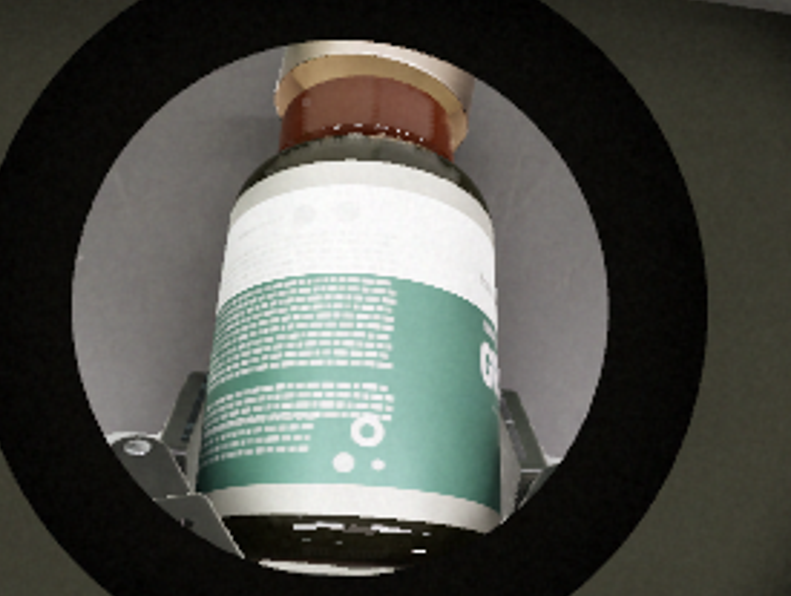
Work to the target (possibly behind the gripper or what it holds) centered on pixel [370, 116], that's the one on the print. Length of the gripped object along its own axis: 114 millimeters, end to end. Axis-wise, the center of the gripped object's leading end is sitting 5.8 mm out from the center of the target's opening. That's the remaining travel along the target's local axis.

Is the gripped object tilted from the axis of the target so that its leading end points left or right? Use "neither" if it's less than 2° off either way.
Left

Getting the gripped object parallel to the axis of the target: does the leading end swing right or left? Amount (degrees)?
6° right

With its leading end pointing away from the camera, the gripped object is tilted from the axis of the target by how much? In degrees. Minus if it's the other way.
5

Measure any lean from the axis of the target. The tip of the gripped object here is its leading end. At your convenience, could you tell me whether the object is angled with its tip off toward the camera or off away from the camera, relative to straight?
Away
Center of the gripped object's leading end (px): (366, 133)
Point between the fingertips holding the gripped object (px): (351, 408)
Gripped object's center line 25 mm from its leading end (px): (362, 213)
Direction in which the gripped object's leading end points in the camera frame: [0.03, -0.83, 0.56]
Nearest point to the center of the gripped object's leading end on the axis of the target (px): (366, 133)
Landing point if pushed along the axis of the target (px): (370, 115)
